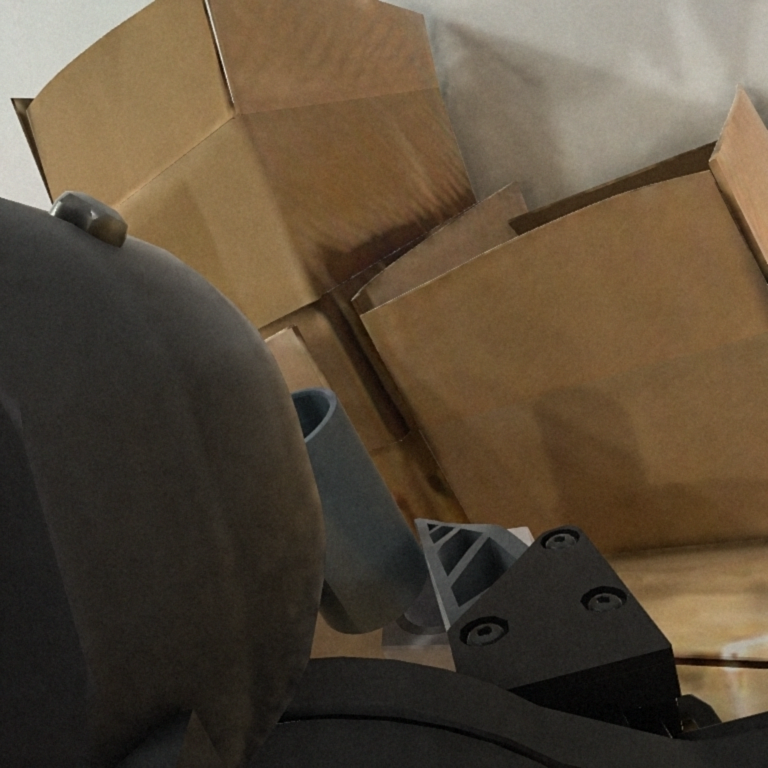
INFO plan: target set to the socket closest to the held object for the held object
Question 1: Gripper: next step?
Tilt the held object's upper end 14° further from the camera, pivoting on its bottom. Shift the held object 1.8 cm to the right and 0.1 cm further from the camera. Then push it straight in.
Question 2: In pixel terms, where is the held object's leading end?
(373, 584)
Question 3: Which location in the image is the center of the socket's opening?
(457, 583)
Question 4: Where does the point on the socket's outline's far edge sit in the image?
(440, 559)
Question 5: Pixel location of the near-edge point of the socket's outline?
(477, 611)
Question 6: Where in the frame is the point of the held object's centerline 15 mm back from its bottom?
(346, 540)
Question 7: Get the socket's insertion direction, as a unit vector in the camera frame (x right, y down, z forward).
[0.47, 0.86, 0.19]
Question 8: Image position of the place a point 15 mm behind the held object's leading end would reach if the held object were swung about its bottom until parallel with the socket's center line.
(343, 533)
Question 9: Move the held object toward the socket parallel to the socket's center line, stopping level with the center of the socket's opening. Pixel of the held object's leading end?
(396, 623)
